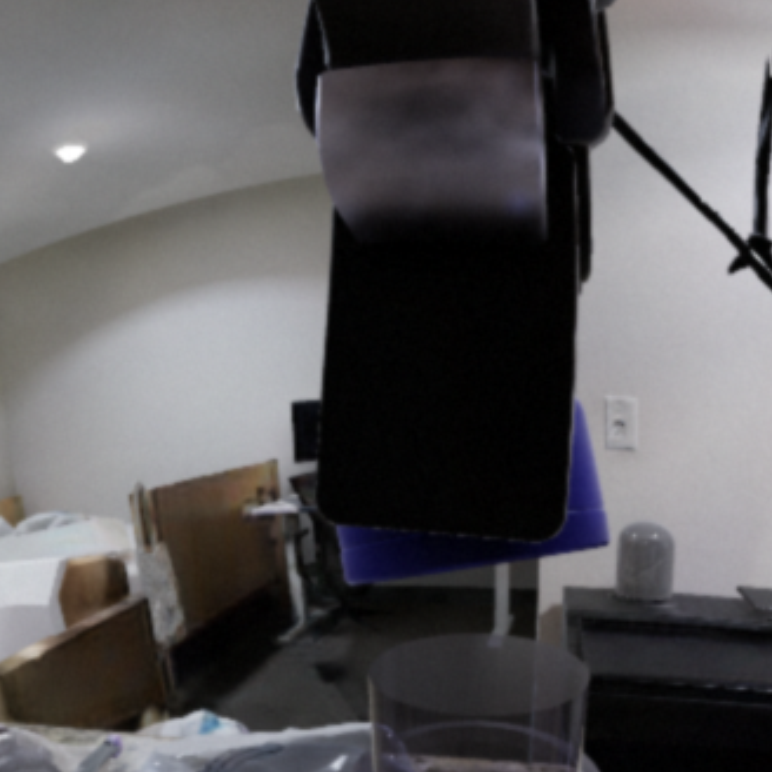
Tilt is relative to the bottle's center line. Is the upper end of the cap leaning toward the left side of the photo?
Yes
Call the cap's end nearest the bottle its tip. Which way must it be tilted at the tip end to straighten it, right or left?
left
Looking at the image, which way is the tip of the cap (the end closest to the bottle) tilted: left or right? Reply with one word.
right
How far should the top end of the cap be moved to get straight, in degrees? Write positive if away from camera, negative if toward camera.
-11°
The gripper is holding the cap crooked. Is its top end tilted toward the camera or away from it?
away
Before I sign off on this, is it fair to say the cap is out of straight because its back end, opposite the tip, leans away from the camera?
Yes
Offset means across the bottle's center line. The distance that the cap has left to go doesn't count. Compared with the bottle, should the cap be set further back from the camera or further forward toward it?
Further forward
